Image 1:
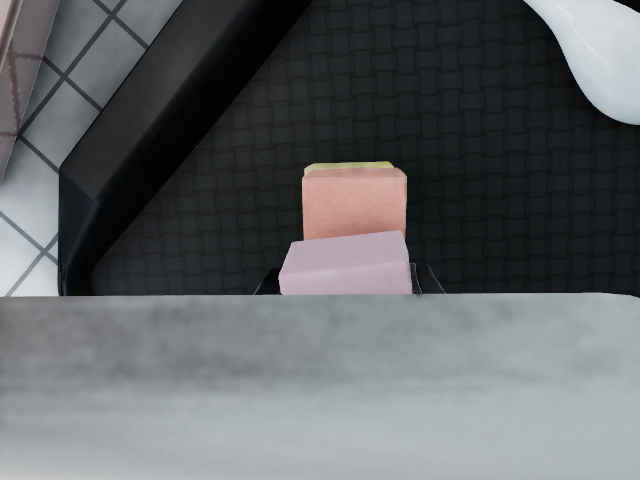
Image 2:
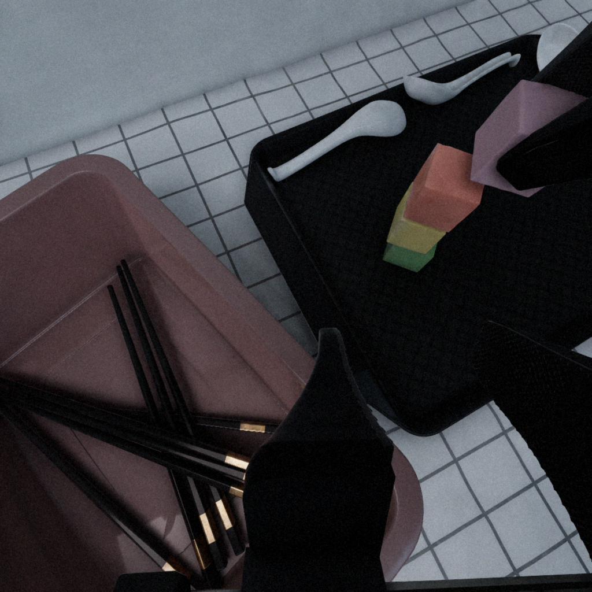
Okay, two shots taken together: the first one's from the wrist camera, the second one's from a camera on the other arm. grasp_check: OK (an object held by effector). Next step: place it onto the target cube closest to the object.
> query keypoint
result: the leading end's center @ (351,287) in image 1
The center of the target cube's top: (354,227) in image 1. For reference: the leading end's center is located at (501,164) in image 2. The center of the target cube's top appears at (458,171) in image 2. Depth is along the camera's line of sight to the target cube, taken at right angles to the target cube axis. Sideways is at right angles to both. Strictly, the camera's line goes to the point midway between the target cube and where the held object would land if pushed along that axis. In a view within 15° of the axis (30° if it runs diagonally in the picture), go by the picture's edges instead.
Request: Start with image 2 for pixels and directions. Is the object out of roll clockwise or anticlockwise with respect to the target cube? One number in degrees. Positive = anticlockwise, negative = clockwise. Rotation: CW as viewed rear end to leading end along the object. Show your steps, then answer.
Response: Across its leading end, its midline runs from (472,155) to (529,172)
Matched to the target cube, that would run from (472,153) to (529,175)
So it's rolled about 5° anticlockwise
So: +5

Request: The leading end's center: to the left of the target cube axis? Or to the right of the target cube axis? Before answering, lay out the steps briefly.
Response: Leading end at (501,164), target cube at (458,171)
Gap along the axis ≈ 14.9 mm
Pushed straight on, it lands at (484,181)
Its miss has a component of 26.1 px to the right
Scale that way ≈ 1.68 px/mm
Offset = 26.1 / 1.68 = 15.5 mm
So: right

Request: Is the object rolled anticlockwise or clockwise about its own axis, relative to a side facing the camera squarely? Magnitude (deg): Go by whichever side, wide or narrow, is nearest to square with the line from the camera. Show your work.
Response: Across its leading end, its midline runs from (472,155) to (529,172)
Square to the camera, that would run from (478,144) to (524,184)
So it's rolled about 32° anticlockwise
So: anticlockwise, 32 deg
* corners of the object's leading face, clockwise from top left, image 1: (290,241), (401,229), (411,332), (305,342)
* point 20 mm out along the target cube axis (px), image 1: (353,239)
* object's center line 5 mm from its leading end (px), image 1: (351,292)
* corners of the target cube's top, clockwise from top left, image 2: (436,141), (491,158), (480,204), (424,185)
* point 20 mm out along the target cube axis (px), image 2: (478,147)
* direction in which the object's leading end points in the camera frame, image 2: [-0.09, 0.27, 0.96]
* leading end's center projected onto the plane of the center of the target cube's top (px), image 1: (352,275)

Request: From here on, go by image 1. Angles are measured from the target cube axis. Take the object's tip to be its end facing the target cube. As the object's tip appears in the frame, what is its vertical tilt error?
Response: Tip tilted up

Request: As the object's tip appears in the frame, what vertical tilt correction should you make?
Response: Tip tilted down

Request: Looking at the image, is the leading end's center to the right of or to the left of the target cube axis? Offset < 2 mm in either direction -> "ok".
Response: ok

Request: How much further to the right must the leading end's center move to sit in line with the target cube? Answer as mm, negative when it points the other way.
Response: +0.4
